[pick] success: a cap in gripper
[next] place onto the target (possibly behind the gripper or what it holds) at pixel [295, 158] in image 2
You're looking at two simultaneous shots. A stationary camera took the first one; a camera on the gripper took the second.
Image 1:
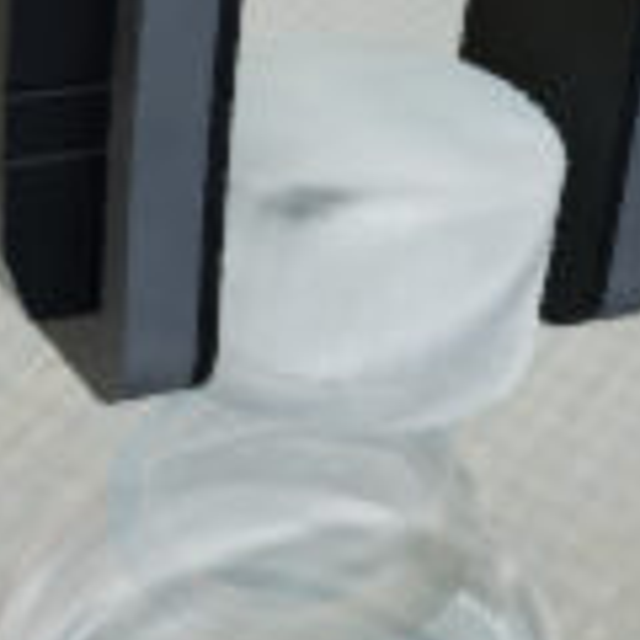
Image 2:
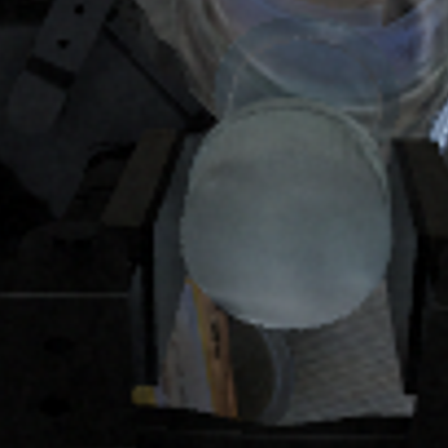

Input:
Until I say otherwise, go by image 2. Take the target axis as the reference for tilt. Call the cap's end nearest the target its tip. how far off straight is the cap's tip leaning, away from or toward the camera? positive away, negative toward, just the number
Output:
+10°
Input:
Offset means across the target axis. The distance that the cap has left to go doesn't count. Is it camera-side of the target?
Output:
No.
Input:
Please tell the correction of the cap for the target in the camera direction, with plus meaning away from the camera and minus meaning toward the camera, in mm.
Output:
-2 mm
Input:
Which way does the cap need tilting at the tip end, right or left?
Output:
Right
